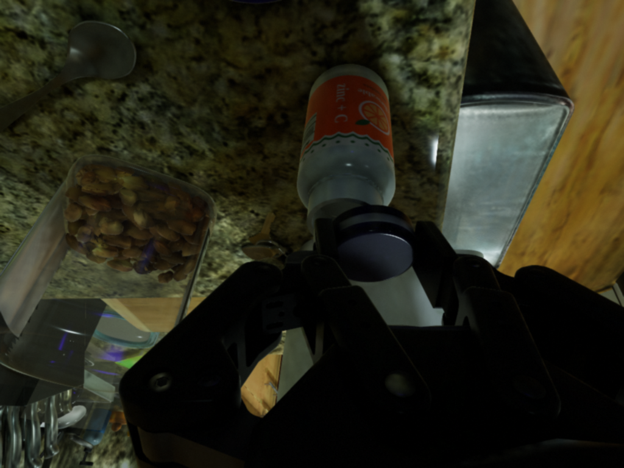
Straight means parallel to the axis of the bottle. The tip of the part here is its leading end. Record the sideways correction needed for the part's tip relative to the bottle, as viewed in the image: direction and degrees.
Right, 4°
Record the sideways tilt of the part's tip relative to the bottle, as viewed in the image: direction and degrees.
Left, 4°
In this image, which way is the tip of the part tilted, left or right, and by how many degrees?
Left, 4 degrees
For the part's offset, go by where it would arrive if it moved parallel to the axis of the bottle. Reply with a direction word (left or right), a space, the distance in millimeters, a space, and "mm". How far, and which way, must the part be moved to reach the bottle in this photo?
left 11.7 mm
